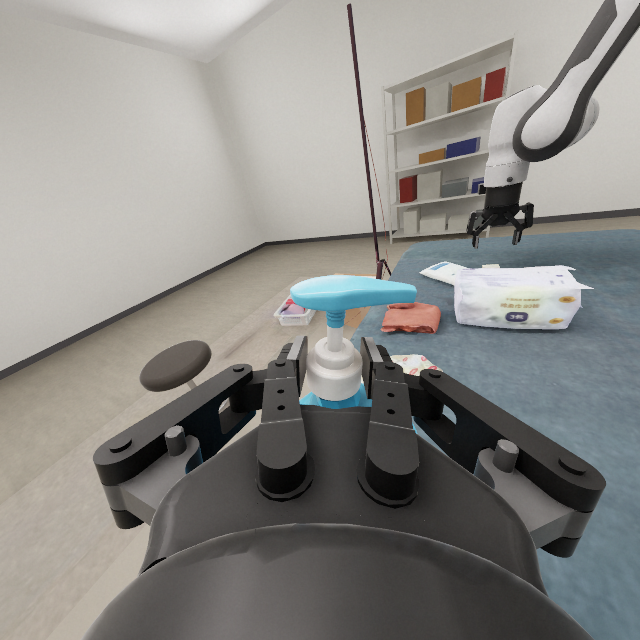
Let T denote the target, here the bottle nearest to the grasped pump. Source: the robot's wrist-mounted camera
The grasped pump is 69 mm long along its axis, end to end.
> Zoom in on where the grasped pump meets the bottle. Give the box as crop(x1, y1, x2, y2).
crop(260, 250, 450, 440)
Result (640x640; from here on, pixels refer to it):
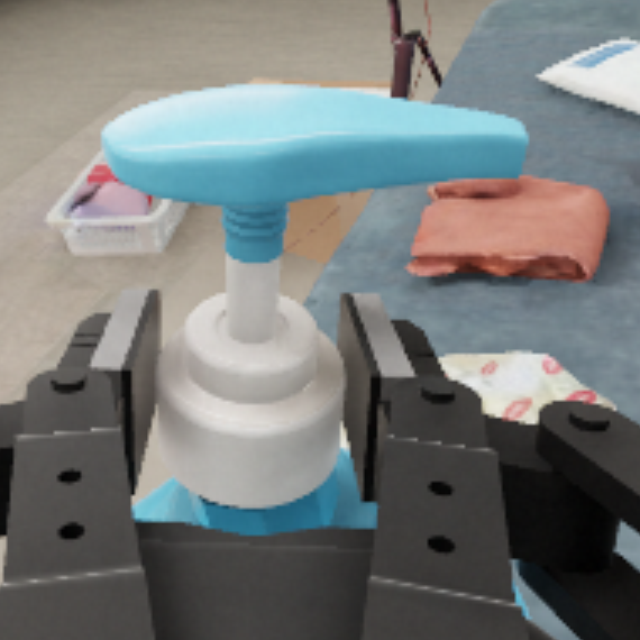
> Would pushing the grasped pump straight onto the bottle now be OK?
Not yet. Swing the grasped pump's back end 12 degrees left, pivoting on its bottom. Then push it straight on.
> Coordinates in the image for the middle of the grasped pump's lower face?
(248, 435)
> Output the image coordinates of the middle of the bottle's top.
(253, 451)
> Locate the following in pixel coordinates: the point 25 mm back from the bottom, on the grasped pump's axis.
(251, 333)
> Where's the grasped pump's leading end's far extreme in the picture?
(233, 376)
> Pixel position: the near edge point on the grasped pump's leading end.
(265, 507)
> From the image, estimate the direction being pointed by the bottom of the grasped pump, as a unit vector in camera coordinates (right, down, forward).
[0.01, 0.86, 0.51]
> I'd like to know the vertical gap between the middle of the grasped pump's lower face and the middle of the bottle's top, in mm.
4.3
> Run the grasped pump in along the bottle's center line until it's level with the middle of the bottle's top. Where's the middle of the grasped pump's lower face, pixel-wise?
(252, 451)
